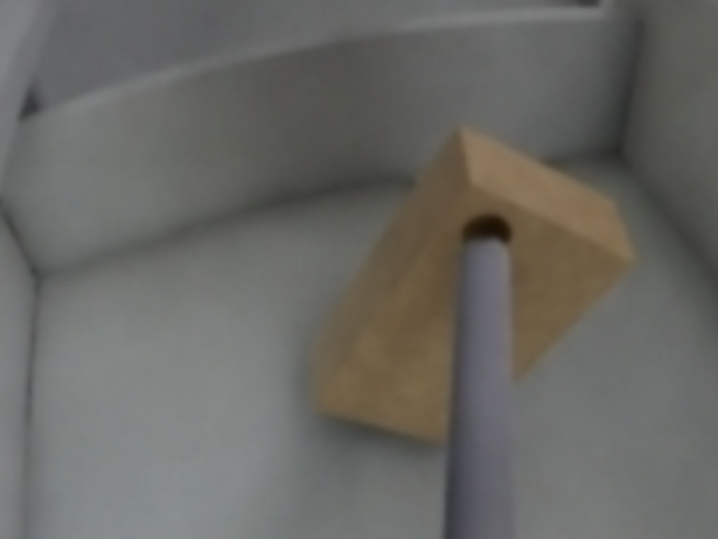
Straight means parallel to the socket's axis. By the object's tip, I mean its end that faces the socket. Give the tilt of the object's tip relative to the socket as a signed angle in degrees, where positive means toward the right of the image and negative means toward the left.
+6°
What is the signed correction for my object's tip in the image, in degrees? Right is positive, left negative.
-6°
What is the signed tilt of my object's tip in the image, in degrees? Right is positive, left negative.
6°
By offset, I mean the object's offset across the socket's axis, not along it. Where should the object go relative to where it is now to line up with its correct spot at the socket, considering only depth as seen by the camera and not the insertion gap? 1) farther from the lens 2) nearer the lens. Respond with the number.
1
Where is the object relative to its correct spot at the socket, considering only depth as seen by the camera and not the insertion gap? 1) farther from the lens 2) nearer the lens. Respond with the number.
2
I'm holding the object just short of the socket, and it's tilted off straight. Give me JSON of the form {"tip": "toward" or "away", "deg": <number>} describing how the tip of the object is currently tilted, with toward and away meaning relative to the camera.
{"tip": "away", "deg": 9}
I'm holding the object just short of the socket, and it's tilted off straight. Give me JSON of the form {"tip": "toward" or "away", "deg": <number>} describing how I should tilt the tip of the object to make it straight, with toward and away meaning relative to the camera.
{"tip": "toward", "deg": 9}
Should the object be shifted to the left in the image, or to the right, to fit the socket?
It should be shifted to the right.
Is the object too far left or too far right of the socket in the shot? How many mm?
Left, 1.4 mm
